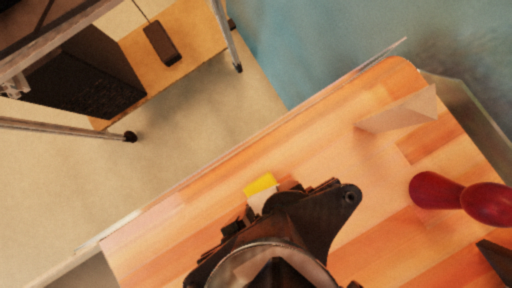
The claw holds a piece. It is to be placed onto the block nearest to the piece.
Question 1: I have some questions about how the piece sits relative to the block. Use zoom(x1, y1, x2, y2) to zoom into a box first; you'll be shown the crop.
zoom(190, 130, 310, 250)
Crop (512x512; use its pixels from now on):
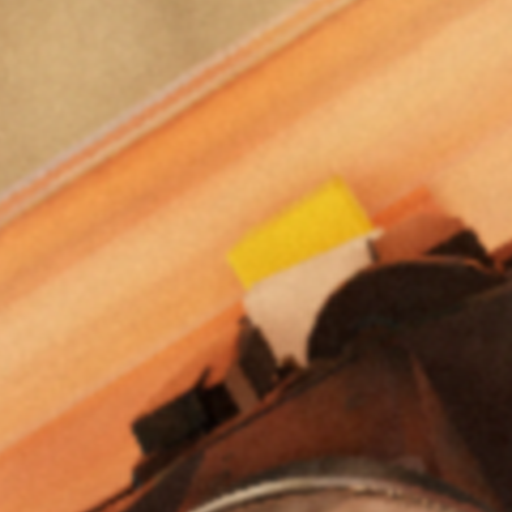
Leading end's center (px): (345, 322)
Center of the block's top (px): (317, 277)
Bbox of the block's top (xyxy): [223, 181, 414, 374]
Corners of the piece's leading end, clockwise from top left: (252, 283), (380, 226), (442, 362), (310, 419)
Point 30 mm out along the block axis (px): (312, 311)
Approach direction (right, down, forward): [0.08, 0.07, 0.99]
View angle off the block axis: 11°

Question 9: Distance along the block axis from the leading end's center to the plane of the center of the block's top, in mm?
Hard to tell when looking along the axis: about 3 to 22 mm. A side view would help.
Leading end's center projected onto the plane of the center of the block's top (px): (345, 310)

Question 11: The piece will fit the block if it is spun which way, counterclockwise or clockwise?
counterclockwise

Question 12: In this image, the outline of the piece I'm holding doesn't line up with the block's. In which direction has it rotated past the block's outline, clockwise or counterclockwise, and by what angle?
Clockwise, 8°.

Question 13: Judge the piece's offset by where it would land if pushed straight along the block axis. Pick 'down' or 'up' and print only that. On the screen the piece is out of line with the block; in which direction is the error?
down

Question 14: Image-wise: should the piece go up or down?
Up

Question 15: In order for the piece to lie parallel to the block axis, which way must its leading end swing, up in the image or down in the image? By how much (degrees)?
Unclear from this view: probably between 9° up and 27° down. I'd look again from closer, or from another side.

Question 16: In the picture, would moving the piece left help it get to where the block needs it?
Yes

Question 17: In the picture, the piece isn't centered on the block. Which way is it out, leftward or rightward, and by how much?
Rightward, 6.0 mm

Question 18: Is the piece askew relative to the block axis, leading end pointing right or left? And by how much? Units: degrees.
Unclear from this view: somewhere between 24° left and 12° right. A closer look or another angle would help.
